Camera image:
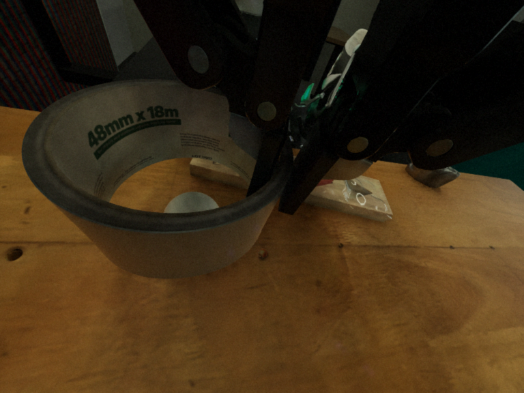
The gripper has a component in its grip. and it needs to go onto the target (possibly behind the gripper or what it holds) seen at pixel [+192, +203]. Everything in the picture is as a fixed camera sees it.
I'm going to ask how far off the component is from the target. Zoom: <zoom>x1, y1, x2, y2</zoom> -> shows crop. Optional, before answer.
<zoom>60, 80, 310, 330</zoom>
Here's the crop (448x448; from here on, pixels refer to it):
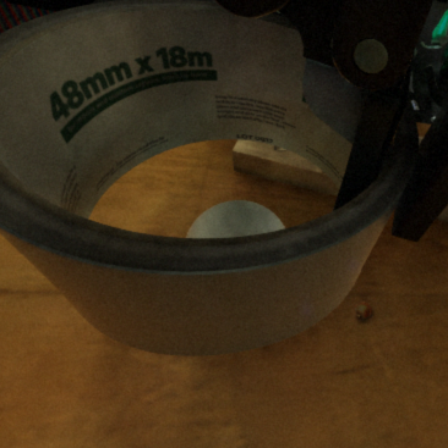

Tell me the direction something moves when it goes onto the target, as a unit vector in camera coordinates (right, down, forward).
[-0.24, 0.61, 0.75]

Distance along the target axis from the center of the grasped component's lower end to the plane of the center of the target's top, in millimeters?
9.5 mm

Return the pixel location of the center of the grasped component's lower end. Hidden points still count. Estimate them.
(232, 215)

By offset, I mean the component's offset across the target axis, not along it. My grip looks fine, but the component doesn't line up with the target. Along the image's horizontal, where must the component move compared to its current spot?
To the right of it.

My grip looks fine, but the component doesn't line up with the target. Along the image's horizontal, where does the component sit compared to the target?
To the left of it.

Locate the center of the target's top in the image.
(237, 221)

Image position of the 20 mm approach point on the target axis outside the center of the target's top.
(235, 184)

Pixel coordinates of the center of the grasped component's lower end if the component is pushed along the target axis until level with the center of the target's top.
(234, 231)

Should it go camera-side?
No.

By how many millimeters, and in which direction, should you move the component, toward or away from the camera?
4.5 mm away from the camera
